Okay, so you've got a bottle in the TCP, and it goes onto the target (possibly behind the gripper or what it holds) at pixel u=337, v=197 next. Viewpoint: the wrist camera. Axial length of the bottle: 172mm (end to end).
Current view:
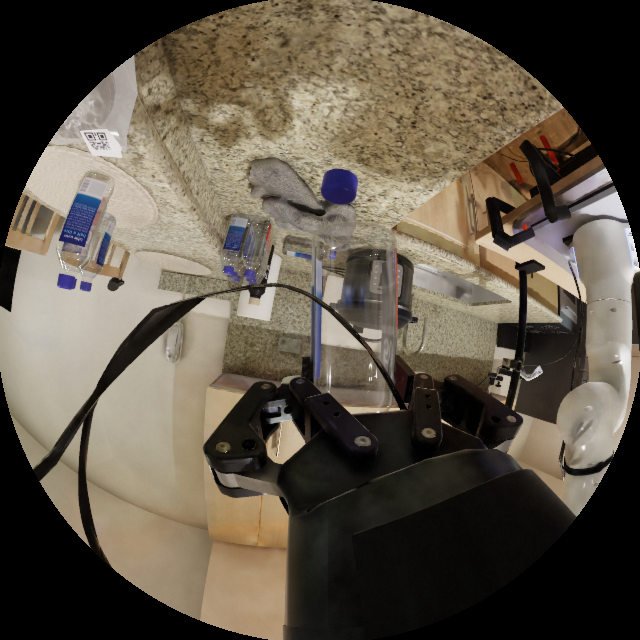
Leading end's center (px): (353, 233)
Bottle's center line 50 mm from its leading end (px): (353, 296)
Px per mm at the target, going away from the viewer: 0.6
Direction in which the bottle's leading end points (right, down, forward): [0.01, -1.00, -0.02]
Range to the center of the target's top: 19.8 cm
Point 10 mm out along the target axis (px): (336, 206)
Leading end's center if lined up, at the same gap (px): (331, 231)
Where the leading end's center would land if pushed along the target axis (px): (357, 198)

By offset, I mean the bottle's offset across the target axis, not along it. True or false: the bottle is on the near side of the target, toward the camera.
True

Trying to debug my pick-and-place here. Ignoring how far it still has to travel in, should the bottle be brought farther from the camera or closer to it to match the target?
Farther

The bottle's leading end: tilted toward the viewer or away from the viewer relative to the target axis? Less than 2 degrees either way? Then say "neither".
Toward

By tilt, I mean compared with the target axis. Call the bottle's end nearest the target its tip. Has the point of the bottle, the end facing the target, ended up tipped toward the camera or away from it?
Toward the camera

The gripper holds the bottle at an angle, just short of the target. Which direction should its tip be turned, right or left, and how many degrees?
Right, 9 degrees

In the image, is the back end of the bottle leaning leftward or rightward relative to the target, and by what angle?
Rightward, 9°
